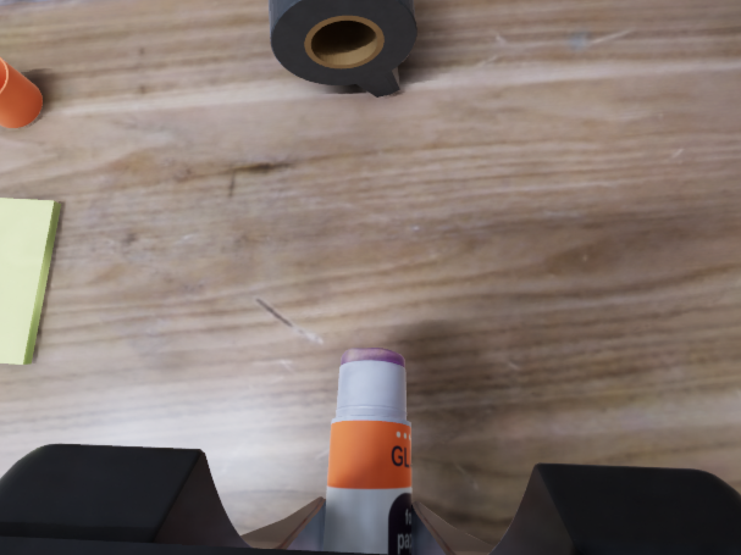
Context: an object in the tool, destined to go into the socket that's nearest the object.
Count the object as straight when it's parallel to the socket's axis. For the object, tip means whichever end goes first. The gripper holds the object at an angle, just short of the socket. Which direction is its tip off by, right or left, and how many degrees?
Right, 7 degrees

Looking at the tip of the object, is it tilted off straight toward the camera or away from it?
Away
